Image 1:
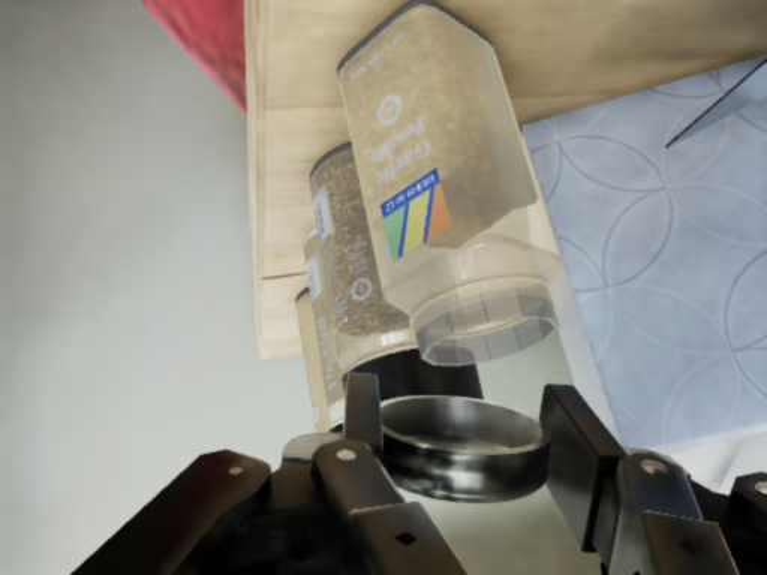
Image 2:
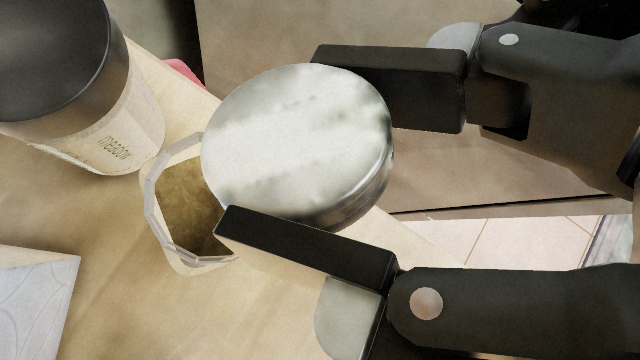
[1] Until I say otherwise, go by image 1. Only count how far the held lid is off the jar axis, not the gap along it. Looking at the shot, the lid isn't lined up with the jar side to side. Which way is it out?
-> Left
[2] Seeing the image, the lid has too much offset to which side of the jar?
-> The left
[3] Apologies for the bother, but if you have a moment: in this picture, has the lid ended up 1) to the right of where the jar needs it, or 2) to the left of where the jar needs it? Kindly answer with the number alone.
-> 2
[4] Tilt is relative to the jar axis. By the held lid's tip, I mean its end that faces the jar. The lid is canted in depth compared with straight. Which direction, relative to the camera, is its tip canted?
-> Toward the camera
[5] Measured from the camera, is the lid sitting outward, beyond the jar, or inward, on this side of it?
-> Inward
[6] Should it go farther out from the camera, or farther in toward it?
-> Farther out from the camera, 19 mm.
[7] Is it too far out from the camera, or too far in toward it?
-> Too far in toward the camera, 19 mm.
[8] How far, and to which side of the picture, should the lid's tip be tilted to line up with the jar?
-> 19° to the left
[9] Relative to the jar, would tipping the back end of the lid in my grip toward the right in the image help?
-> Yes
